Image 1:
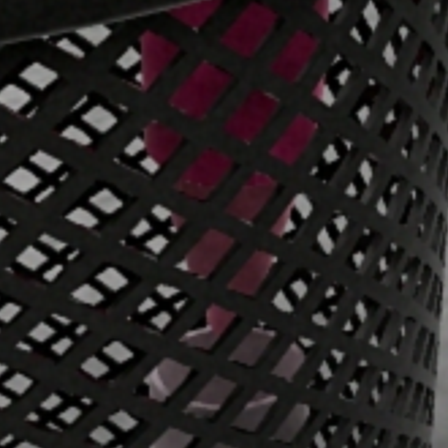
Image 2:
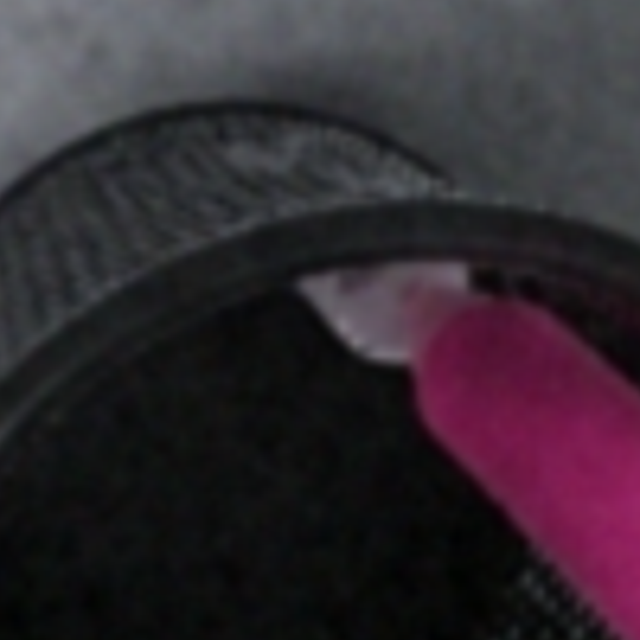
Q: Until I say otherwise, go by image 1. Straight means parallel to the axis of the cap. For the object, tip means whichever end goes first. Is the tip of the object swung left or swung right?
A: It's swung left.

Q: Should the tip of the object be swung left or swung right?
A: It should be swung right.

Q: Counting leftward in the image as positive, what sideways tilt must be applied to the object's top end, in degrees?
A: 2°

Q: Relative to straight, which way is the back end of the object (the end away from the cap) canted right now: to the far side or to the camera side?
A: Camera side

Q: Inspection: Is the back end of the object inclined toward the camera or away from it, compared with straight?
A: The back end is inclined 10° toward the camera.
